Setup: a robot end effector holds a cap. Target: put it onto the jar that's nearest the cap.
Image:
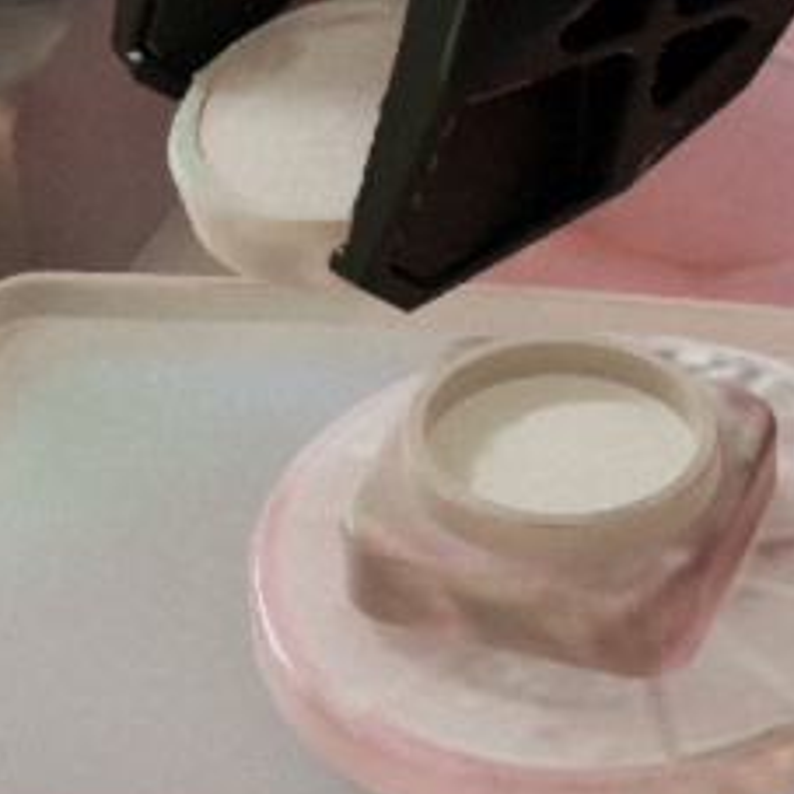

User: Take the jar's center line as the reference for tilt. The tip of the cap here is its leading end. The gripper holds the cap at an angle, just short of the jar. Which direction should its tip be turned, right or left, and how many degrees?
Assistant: Left, 11 degrees
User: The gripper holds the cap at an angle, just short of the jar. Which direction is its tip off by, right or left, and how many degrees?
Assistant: Right, 11 degrees
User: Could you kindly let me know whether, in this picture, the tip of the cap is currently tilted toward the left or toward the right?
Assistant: The tip is tilted toward the right.
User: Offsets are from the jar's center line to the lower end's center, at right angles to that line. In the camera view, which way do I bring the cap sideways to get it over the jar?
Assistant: To the right
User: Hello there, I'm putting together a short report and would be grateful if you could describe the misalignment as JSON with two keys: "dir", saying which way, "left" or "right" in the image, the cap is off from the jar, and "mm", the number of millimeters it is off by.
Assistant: {"dir": "left", "mm": 13}
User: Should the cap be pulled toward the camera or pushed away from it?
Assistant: pulled
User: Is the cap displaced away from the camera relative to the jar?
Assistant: Yes
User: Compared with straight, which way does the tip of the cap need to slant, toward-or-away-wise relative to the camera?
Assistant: Toward the camera
